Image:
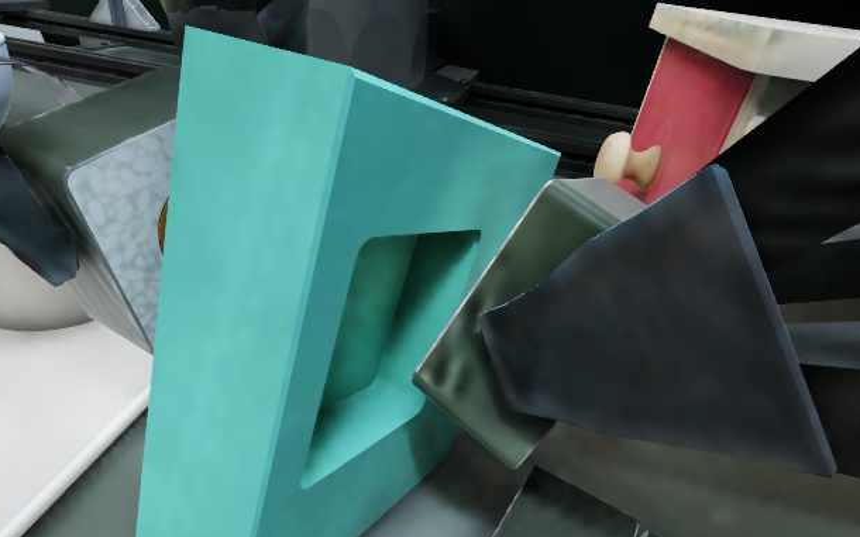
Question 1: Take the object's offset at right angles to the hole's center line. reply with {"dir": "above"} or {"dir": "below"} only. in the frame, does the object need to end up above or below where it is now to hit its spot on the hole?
{"dir": "below"}

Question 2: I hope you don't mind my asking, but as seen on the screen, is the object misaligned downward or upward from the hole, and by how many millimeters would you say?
Upward, 18.8 mm

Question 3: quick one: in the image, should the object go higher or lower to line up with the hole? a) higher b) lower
b

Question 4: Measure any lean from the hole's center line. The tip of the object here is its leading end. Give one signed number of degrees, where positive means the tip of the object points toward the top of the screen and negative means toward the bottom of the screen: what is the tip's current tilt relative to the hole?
12

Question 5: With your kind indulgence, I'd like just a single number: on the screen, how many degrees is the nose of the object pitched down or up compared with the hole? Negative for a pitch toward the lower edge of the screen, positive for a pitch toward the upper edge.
+12°

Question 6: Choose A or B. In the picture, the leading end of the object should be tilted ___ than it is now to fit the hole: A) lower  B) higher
A

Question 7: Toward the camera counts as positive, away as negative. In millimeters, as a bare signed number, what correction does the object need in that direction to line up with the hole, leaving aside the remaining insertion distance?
7.7

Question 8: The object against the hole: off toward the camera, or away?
away

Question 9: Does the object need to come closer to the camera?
Yes.

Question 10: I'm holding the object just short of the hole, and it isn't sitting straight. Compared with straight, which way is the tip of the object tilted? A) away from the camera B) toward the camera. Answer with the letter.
B

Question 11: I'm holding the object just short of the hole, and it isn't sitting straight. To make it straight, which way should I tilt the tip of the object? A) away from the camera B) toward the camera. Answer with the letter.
A

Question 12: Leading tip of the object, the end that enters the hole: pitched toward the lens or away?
Toward the lens
